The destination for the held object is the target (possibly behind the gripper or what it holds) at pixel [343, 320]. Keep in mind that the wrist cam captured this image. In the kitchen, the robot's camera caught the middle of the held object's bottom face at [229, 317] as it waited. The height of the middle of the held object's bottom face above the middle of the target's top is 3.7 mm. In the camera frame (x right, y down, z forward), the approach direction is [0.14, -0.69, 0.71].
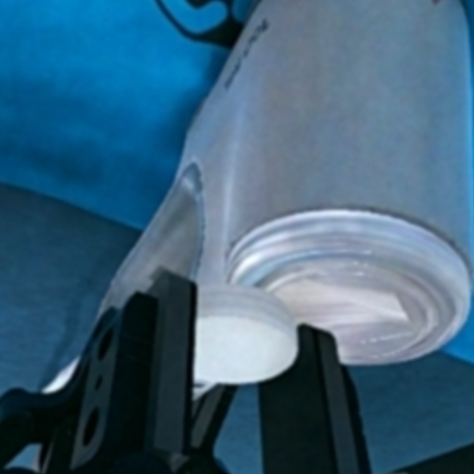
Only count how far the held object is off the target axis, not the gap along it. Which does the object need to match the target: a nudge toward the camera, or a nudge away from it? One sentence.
It needs a nudge away from the camera.
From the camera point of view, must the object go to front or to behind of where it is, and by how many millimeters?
To behind, 2 mm
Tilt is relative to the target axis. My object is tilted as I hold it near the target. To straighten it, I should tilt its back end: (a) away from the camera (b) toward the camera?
a
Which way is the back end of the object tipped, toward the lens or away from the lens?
Toward the lens
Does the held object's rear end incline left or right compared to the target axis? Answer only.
right
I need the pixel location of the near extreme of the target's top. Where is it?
[354, 272]
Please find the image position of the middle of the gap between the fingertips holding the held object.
[230, 349]
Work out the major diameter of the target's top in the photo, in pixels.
177
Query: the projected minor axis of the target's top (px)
88
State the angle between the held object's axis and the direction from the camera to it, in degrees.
60
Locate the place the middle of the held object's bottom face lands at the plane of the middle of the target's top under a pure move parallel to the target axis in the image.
[232, 302]
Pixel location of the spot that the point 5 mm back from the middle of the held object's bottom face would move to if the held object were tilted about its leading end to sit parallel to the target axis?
[226, 338]
